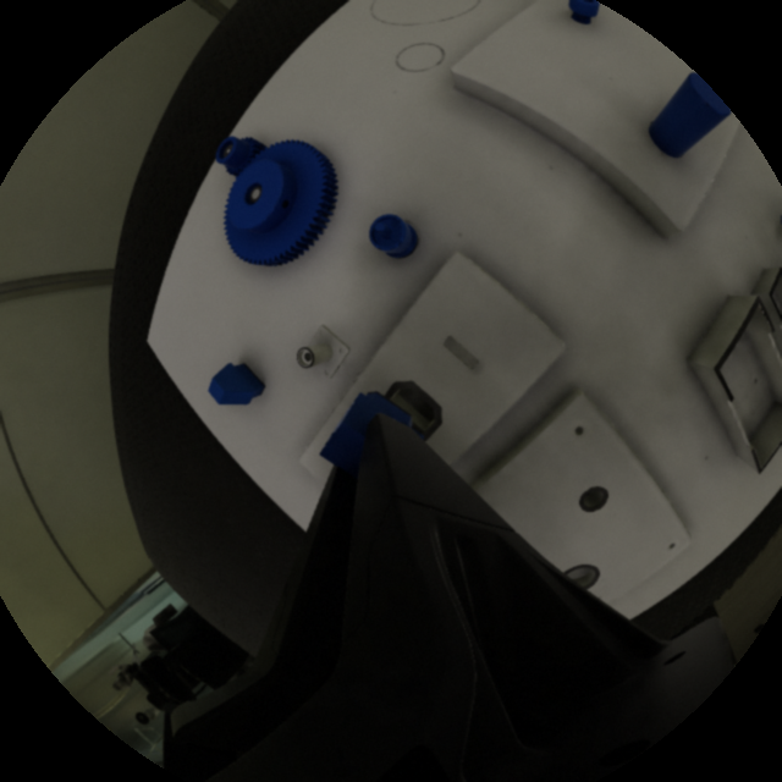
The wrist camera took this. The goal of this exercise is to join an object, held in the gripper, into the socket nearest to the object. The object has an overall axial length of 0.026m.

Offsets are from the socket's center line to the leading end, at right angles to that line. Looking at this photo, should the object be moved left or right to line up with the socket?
It should be moved right.
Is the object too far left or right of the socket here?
left
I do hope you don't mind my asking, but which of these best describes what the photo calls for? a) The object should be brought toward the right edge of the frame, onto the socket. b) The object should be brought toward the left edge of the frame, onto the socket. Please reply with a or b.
a
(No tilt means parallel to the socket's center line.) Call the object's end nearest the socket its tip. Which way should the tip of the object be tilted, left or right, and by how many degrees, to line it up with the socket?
Right, 10 degrees
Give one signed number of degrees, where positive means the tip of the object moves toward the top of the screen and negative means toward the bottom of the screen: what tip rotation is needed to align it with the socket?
-9
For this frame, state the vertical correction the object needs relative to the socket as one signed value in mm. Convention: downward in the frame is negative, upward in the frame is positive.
-5.5 mm
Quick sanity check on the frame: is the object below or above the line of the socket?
Above
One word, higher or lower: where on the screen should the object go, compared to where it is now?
lower
